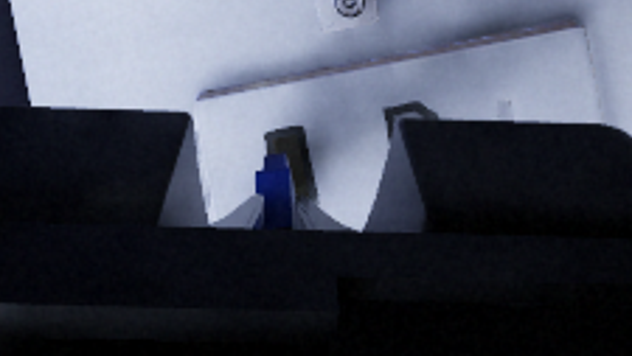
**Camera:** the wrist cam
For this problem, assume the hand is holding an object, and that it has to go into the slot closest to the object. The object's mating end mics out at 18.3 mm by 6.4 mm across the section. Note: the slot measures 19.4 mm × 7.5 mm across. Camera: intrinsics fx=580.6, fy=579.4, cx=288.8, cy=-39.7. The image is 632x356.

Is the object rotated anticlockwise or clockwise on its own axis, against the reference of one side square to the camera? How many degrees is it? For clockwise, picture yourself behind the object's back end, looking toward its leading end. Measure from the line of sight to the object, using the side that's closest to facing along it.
Anticlockwise, 12°
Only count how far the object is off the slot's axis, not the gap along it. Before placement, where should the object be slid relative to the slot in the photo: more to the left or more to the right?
It should be slid more to the right.
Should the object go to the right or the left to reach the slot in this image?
The right
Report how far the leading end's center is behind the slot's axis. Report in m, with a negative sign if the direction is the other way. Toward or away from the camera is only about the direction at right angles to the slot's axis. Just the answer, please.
0.003
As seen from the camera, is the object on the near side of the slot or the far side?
far
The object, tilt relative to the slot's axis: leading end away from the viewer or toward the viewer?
Toward
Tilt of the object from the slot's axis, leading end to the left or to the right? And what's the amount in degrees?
Left, 1°
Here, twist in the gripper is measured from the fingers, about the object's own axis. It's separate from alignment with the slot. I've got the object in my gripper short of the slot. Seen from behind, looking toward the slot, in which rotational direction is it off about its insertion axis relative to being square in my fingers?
Counter-clockwise
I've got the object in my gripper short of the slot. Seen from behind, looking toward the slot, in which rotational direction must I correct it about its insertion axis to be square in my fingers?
Clockwise
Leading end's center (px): [280, 182]
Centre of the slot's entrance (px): [291, 169]
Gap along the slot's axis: 0.003 m
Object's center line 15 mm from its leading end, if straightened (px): [278, 205]
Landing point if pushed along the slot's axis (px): [280, 178]
